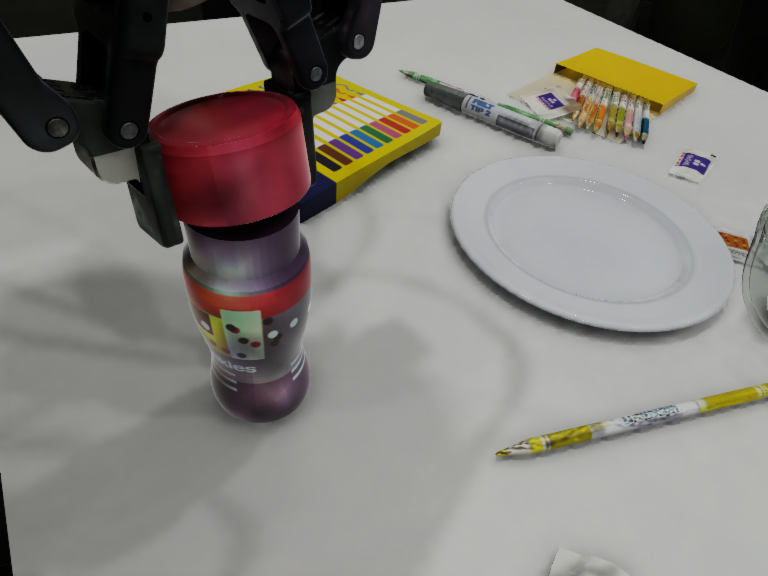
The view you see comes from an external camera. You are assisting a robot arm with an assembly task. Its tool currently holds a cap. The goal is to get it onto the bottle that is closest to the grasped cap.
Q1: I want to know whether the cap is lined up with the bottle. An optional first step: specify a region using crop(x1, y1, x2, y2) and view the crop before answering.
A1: crop(140, 40, 350, 250)
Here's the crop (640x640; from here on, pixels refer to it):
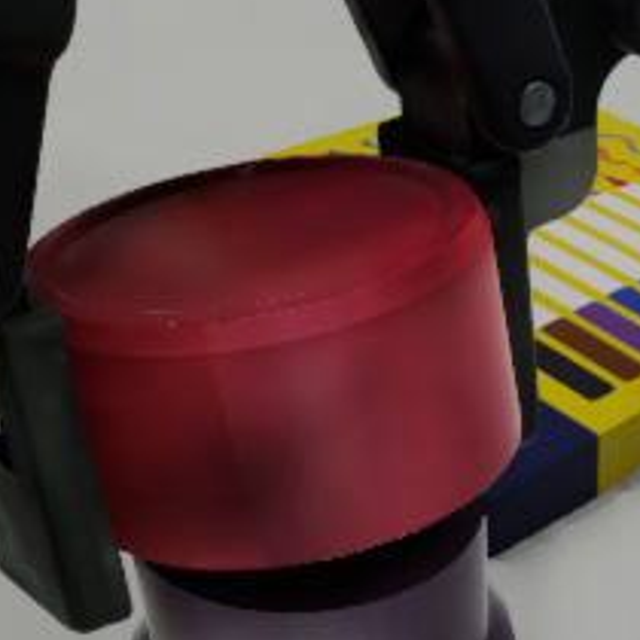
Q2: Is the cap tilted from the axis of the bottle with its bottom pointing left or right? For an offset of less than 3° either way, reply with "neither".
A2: Right
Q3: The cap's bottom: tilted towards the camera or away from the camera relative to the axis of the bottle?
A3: Towards
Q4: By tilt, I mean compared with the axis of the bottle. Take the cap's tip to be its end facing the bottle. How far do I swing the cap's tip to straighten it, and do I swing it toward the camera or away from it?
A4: 8°, away from the camera
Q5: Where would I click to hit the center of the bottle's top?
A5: x=309, y=499
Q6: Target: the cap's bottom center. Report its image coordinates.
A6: x=307, y=456
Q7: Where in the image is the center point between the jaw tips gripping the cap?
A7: x=288, y=511
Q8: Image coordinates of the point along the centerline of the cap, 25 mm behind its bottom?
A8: x=255, y=248
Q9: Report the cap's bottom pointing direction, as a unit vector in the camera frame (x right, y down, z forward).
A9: [0.07, 0.79, 0.60]
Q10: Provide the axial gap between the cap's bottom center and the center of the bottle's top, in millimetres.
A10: 5.7 mm
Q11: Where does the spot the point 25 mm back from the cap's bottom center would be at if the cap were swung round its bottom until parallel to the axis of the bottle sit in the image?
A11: x=286, y=258
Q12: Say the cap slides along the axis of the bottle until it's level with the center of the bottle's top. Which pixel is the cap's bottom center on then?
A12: x=311, y=496
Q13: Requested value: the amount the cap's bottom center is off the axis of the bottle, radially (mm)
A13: 0.6 mm
